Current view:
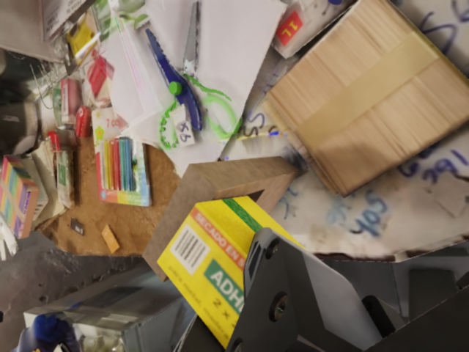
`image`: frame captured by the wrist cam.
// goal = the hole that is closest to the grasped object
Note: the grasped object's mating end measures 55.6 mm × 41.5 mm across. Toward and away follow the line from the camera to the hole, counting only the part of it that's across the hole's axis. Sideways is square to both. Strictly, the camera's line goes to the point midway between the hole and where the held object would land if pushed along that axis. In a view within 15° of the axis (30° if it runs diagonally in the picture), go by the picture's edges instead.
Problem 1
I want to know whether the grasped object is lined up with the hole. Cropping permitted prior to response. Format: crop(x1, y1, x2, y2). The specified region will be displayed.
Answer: crop(40, 60, 330, 350)
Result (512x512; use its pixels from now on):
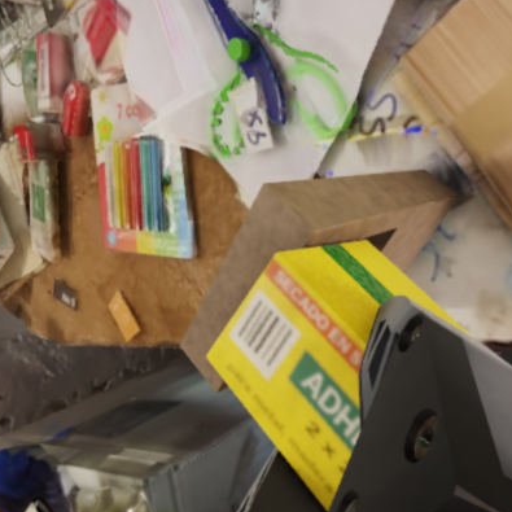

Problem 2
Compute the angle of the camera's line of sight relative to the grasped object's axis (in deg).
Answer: 70 degrees

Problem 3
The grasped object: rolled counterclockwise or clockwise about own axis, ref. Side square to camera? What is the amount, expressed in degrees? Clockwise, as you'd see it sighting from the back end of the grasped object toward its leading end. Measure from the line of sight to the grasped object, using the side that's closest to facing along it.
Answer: counterclockwise, 30 degrees

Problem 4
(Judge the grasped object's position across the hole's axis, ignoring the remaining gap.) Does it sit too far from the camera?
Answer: No.

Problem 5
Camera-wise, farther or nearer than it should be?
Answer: Nearer

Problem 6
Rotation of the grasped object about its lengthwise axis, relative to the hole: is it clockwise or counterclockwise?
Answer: clockwise

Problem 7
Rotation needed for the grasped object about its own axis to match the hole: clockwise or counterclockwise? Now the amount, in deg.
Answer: counterclockwise, 7 degrees

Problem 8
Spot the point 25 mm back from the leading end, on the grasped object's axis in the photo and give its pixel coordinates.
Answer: (346, 344)

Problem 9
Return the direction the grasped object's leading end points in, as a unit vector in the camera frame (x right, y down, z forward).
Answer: [-0.70, -0.60, 0.38]

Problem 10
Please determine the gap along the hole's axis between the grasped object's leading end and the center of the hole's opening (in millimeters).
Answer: 1 mm

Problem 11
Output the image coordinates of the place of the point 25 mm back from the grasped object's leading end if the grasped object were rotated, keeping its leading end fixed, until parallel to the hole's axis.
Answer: (346, 344)

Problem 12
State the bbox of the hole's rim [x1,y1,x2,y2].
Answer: [265, 227, 397, 341]

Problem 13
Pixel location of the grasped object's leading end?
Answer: (293, 290)

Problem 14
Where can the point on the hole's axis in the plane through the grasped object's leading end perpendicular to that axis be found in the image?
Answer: (338, 281)

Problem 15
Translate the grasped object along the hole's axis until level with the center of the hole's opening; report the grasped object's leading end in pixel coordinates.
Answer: (291, 288)

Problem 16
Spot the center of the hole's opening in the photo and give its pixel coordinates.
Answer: (336, 279)

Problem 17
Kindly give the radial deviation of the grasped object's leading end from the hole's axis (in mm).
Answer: 34 mm
